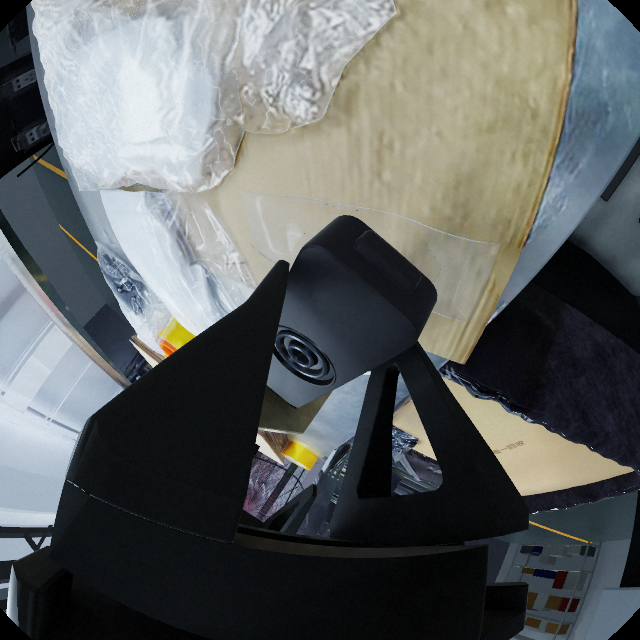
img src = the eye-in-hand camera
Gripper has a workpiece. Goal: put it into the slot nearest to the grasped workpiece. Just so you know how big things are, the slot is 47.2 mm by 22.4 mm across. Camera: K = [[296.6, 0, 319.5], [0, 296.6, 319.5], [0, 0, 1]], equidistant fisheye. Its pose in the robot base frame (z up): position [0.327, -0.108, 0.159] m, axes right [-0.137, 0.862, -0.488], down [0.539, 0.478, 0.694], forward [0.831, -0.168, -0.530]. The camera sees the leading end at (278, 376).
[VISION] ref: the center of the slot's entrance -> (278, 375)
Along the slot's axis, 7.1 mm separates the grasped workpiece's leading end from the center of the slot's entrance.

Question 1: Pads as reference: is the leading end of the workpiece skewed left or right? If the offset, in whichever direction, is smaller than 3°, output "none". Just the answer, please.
Right
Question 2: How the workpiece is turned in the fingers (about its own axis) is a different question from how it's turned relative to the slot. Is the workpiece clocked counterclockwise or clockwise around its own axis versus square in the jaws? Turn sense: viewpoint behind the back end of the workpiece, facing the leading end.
Clockwise
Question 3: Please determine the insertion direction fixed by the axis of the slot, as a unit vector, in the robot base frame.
[0.96, -0.26, 0.00]
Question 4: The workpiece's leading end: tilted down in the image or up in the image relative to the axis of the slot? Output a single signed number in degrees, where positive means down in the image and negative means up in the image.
1
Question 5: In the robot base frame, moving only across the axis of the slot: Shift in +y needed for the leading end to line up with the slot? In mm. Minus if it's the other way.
0.0
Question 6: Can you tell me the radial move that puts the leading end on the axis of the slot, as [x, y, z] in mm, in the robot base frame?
[0.0, 0.0, -3.1]
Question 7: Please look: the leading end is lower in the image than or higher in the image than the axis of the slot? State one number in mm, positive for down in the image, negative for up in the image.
2.7
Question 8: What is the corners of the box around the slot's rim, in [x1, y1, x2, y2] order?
[241, 341, 314, 410]
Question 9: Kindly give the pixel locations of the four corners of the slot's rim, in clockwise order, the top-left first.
(262, 341), (314, 385), (296, 410), (241, 364)
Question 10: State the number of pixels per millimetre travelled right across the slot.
1.4
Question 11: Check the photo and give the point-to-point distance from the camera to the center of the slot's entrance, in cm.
20.1 cm
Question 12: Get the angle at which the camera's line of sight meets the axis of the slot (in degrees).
19°
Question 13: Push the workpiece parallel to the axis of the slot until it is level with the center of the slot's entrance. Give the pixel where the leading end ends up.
(276, 378)
